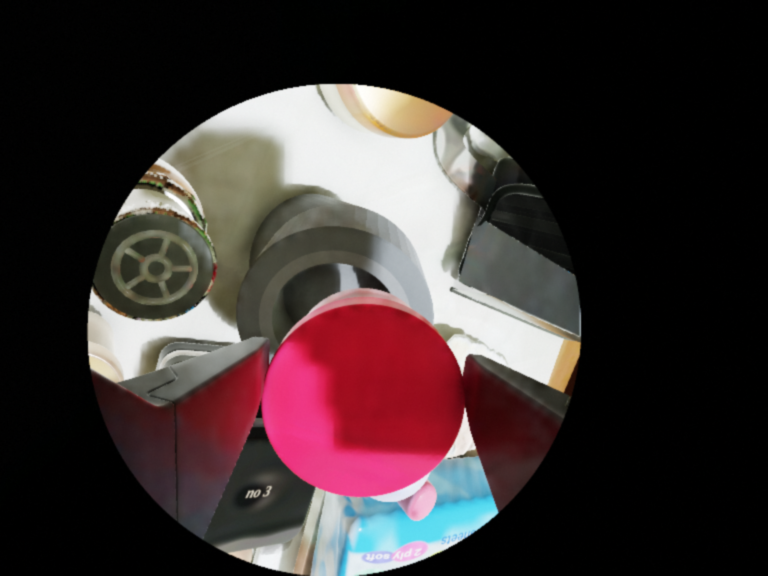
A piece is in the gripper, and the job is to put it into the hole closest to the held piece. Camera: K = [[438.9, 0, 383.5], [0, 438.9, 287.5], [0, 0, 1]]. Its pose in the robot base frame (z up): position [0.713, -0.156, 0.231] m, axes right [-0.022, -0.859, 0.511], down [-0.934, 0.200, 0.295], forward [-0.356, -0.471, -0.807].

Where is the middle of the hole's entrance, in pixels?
[335, 323]
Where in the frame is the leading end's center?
[362, 354]
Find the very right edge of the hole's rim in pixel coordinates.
[398, 328]
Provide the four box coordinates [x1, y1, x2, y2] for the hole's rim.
[272, 263, 398, 376]
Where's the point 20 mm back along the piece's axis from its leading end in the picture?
[363, 373]
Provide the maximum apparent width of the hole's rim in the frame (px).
127 px
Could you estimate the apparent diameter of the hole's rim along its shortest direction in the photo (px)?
113 px
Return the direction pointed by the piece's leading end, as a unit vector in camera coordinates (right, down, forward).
[-0.06, -0.16, 0.98]
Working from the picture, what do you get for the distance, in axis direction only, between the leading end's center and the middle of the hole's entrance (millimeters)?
27 mm
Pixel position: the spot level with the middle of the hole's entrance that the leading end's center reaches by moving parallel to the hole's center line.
[363, 320]
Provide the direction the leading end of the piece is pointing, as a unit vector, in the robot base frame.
[-0.20, -0.44, -0.87]
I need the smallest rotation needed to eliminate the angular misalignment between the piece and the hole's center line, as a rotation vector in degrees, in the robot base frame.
[-2, -11, 6]
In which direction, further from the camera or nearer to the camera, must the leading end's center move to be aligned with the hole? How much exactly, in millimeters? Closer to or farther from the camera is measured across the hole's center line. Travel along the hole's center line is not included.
Further, 2 mm
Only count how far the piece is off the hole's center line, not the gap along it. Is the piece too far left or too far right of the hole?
right
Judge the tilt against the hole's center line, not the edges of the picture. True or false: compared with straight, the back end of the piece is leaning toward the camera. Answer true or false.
true
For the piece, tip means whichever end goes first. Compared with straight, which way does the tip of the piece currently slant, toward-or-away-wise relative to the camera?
Away from the camera
